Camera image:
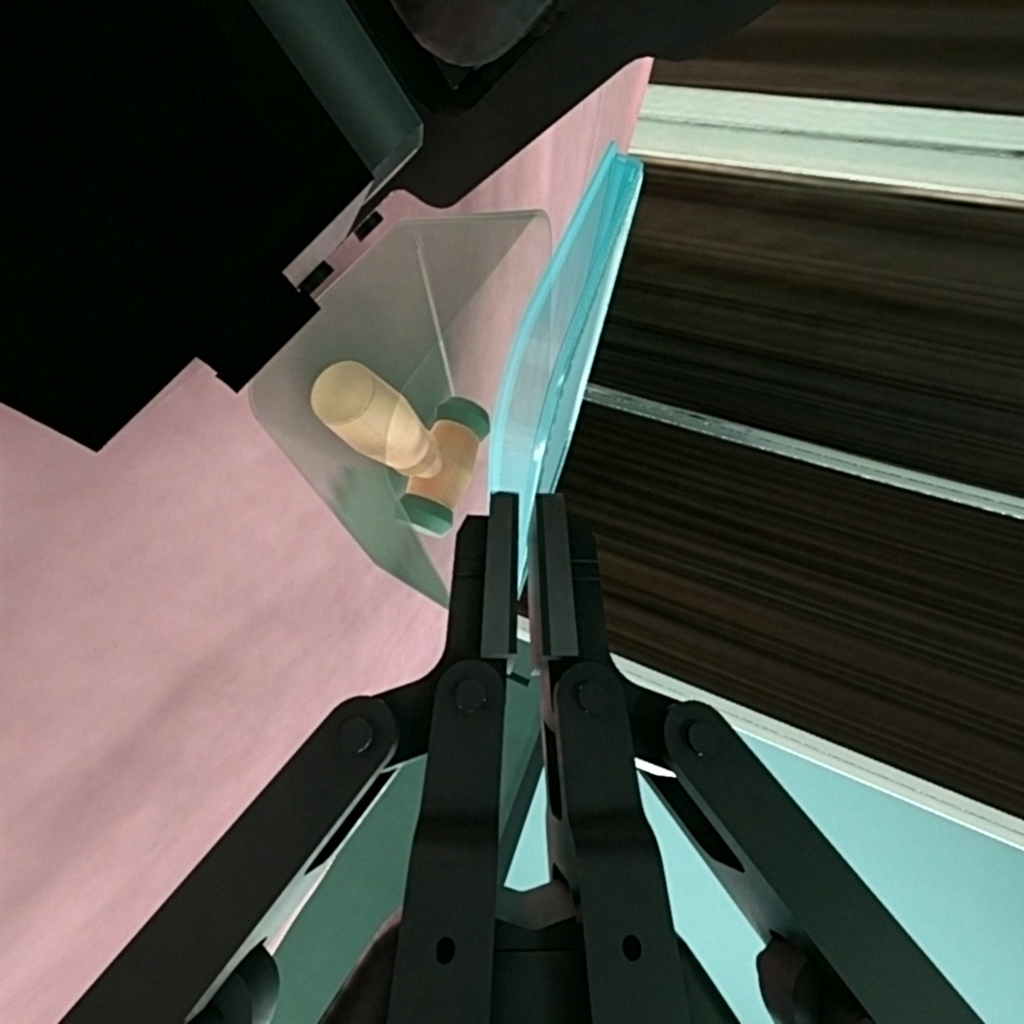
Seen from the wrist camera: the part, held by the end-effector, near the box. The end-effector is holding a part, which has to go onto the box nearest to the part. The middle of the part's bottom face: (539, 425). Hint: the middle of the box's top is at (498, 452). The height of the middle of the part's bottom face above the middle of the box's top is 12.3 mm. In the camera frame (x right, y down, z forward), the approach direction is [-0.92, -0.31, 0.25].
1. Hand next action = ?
Tilt the part's tail end 8 deg toward the camera, pivoting on its leading end. Twist it 2 deg counterclockwise, as seen from its tail end. Move the part 13.8 mm down in the image. Then guide it straight on.
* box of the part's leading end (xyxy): [485, 119, 621, 625]
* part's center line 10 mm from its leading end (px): (565, 432)
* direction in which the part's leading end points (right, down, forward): [-0.95, -0.29, 0.11]
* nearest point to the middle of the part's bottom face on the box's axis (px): (528, 461)
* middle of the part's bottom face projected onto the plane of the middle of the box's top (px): (508, 416)
